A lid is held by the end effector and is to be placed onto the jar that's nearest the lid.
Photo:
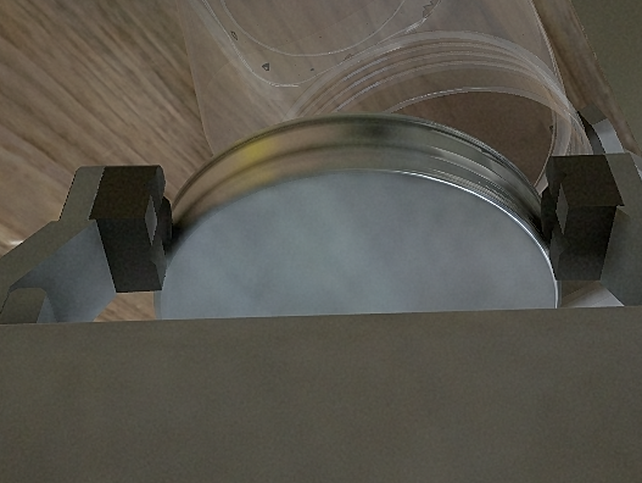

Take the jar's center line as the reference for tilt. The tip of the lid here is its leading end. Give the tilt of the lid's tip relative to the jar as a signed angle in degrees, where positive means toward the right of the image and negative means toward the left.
+13.3°

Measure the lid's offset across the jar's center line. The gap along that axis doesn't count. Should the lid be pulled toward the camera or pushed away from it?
pushed

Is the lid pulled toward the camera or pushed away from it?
pulled

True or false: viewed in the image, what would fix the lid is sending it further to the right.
True

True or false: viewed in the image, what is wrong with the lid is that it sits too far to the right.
False

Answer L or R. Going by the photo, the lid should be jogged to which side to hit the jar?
R
